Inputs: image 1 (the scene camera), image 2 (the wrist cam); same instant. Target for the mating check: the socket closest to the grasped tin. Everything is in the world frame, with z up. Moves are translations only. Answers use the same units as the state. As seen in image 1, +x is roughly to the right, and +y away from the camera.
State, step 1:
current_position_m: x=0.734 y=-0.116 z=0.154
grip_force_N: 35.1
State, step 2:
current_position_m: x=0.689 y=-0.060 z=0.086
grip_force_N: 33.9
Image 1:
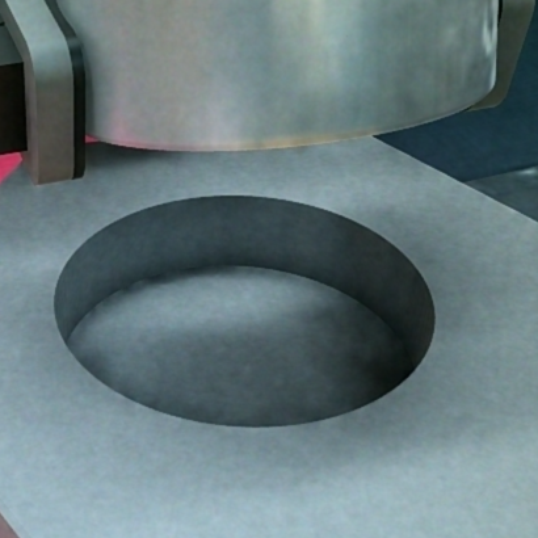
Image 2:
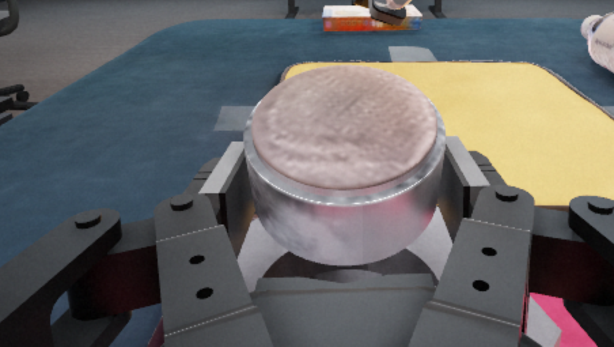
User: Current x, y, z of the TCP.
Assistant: x=0.689 y=-0.060 z=0.086
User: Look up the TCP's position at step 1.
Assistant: x=0.734 y=-0.116 z=0.154
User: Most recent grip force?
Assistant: 33.9 N
